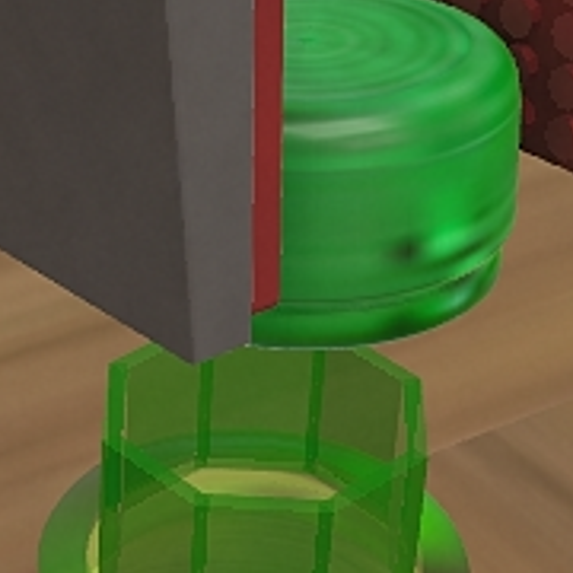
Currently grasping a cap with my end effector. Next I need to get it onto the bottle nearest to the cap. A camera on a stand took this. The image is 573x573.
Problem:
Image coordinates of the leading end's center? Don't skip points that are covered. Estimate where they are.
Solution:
(306, 261)
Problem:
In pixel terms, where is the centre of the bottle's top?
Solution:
(265, 408)
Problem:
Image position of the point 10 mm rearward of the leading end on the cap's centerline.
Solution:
(306, 134)
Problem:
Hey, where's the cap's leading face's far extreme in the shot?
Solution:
(312, 183)
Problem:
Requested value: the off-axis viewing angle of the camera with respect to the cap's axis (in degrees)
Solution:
64.1°
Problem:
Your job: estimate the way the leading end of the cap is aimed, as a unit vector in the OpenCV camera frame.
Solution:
[0.02, 0.90, 0.43]
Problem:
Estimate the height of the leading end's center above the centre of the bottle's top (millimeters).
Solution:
7 mm
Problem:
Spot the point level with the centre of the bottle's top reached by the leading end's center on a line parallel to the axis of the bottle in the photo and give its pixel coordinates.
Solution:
(299, 343)
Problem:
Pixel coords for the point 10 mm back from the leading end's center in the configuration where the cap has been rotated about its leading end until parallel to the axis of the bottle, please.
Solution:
(315, 142)
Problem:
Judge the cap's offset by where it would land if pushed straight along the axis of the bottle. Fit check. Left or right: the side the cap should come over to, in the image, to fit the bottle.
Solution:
Left
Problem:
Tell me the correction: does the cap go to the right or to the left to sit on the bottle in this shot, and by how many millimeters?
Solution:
To the left, 2 millimeters
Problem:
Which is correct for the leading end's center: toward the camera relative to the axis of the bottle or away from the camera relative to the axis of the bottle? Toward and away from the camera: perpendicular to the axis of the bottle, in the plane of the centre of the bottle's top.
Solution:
Away
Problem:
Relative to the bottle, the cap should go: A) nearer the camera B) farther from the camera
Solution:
A
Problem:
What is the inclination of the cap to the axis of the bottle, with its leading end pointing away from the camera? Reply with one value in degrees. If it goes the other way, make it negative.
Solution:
-6.6
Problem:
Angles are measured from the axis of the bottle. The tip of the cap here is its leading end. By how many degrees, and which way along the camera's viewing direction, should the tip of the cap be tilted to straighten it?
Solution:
6.6° away from the camera
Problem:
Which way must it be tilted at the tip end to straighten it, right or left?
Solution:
left
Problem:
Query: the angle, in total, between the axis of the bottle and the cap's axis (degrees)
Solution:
7.8°
